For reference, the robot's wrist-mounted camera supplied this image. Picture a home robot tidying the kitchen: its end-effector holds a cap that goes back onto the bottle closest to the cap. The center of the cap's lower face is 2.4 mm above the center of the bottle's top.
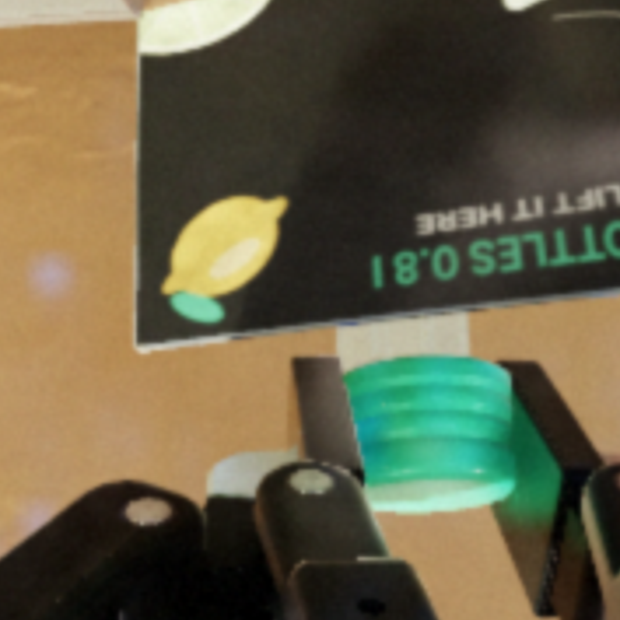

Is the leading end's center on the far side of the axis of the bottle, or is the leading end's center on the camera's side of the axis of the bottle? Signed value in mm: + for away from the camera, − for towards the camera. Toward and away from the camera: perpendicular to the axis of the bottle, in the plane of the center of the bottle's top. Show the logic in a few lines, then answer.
Leading end at (422, 381), bottle at (405, 372)
Gap along the axis ≈ 2.4 mm
Pushed straight on, it lands at (422, 365)
Its miss has a component of 6.3 px towards the camera
Scale that way ≈ 2.08 px/mm
Offset = 6.3 / 2.08 = 3.0 mm
So: -3.0
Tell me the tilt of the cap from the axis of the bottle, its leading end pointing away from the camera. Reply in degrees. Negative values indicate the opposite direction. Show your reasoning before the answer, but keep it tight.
Leading end at (422, 381)
10 mm back along its center line: (425, 448)
If it were straight, that would be at (425, 449)
The difference has a component of 0.1 px towards the camera
At about 1.67 px/mm, that's 0.1 / 1.67 = 0.1 mm
Its tail end leans asin(0.1 / 10) = 1° that way, so its leading end points away from the camera
So: 1
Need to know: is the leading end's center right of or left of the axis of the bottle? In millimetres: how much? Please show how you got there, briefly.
Leading end at (422, 381), bottle at (405, 372)
Gap along the axis ≈ 2.4 mm
Pushed straight on, it lands at (422, 365)
Its miss has a component of 16.7 px right
Scale that way ≈ 6.83 px/mm
Offset = 16.7 / 6.83 = 2.4 mm
So: Right, 2.4 mm
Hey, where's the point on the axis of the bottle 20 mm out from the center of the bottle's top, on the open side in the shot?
(409, 506)
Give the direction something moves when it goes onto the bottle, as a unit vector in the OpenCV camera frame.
[0.02, -0.95, 0.30]
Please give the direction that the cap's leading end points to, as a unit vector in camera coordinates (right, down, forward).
[0.02, -0.95, 0.31]
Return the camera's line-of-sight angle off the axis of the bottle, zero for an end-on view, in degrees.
73°
